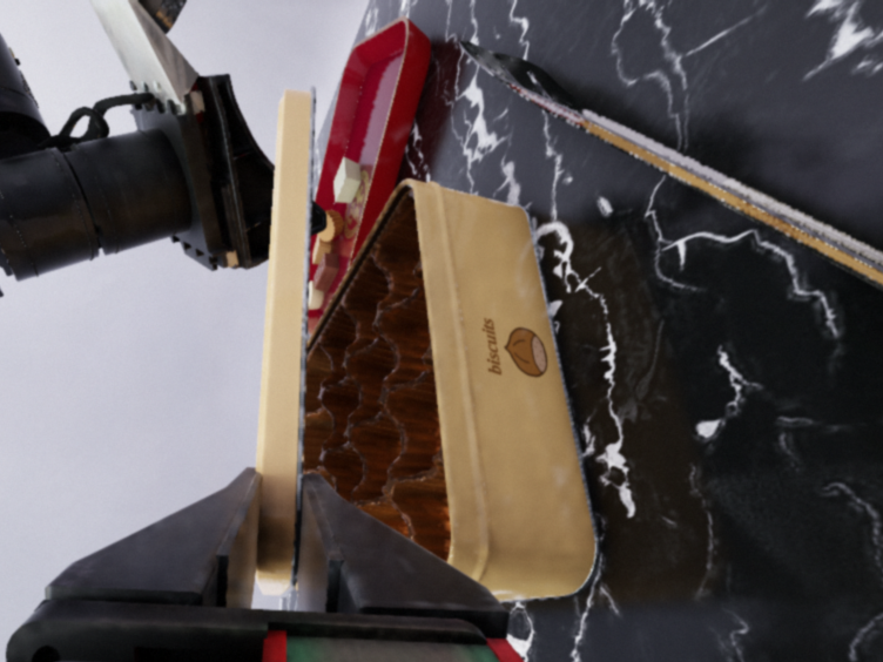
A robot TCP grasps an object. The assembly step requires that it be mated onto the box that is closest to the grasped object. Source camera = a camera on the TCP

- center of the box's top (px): (343, 426)
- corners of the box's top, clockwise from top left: (413, 154), (462, 587), (295, 610), (295, 361)
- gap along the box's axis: 33.2 mm
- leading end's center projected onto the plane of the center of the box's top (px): (359, 404)
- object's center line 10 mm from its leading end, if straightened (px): (275, 393)
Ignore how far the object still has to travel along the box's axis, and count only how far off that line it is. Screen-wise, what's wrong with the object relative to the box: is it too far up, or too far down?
It's too far up on the screen.
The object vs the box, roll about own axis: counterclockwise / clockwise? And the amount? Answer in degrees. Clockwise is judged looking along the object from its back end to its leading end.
clockwise, 3 deg
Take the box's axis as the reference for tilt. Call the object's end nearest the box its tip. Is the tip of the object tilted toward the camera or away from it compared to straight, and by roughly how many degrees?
Toward the camera, 13°
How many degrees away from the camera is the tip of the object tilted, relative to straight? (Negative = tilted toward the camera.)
-13°
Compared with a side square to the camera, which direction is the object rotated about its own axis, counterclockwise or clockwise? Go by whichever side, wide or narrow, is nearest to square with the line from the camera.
counterclockwise
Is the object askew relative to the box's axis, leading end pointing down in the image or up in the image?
up
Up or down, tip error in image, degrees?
Up 4°
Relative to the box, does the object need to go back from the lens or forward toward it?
Back from the lens, 18.7 mm.
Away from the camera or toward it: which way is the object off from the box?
toward
